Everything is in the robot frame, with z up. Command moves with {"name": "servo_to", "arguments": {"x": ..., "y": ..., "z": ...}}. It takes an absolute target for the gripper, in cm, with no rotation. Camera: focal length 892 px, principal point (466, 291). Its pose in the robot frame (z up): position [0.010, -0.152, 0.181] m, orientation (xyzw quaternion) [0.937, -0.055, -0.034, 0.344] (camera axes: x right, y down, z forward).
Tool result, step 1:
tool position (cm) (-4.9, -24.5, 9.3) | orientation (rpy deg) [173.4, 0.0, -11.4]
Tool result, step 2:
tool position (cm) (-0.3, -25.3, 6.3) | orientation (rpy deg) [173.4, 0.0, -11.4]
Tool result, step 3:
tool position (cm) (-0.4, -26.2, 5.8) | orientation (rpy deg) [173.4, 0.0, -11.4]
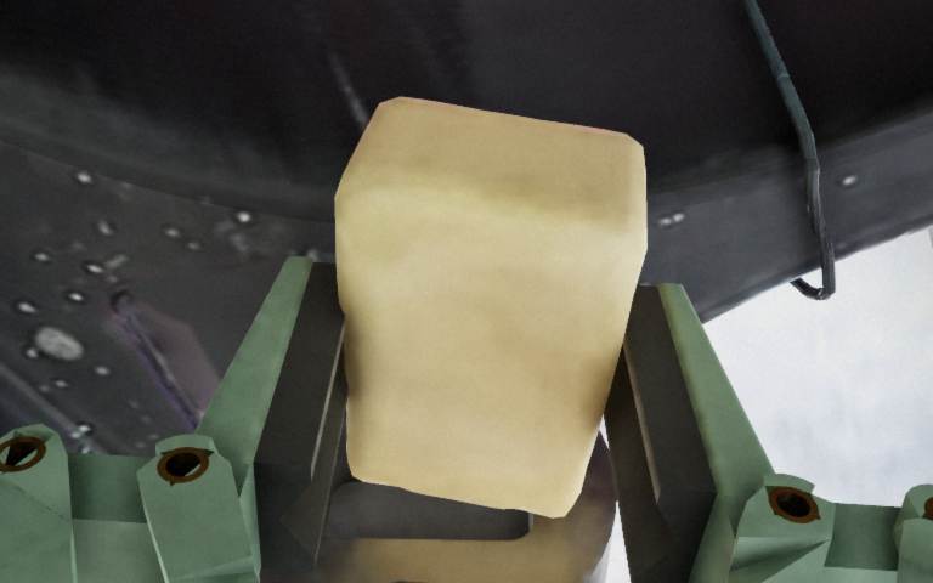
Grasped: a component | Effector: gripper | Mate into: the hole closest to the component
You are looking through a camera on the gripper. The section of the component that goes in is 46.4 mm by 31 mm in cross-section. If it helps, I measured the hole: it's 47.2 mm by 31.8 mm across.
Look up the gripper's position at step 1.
(-4.9, -24.5, 9.3)
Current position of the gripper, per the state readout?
(-0.4, -26.2, 5.8)
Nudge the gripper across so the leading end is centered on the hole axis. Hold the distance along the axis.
{"name": "servo_to", "arguments": {"x": -1.4, "y": -26.1, "z": 5.7}}
